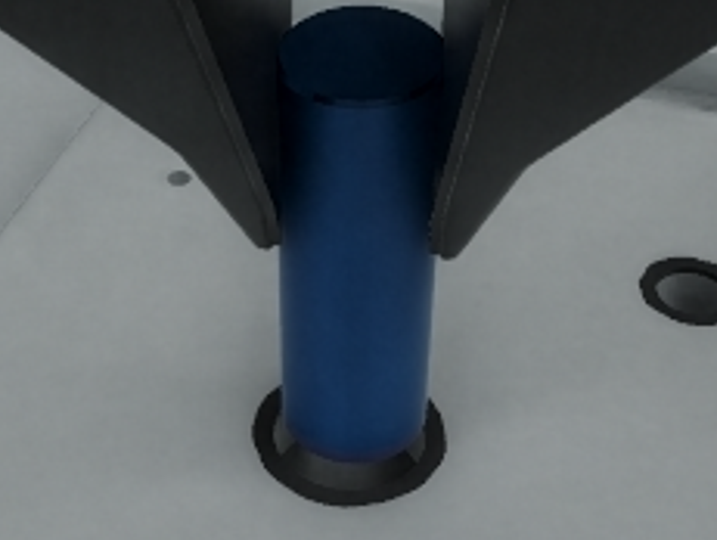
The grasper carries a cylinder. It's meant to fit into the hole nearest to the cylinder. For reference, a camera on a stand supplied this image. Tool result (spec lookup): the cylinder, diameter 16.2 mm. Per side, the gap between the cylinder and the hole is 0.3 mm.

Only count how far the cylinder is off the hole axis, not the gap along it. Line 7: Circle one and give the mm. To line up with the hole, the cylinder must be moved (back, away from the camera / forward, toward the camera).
Forward, toward the camera, 0.9 mm
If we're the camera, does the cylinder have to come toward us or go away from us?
toward us
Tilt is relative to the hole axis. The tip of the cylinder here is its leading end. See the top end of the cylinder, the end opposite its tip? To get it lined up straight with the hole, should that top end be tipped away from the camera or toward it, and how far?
Away from the camera, 3 degrees.
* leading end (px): (353, 411)
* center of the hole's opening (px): (349, 433)
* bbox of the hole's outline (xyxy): [274, 380, 424, 490]
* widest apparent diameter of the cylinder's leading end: 144 px
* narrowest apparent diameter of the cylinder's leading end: 106 px
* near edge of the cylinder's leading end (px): (351, 467)
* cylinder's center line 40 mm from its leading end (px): (359, 134)
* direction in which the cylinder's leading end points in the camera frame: [0.08, 0.73, 0.68]
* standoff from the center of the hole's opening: 2.6 mm
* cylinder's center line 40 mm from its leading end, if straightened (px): (365, 123)
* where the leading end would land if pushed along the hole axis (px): (352, 427)
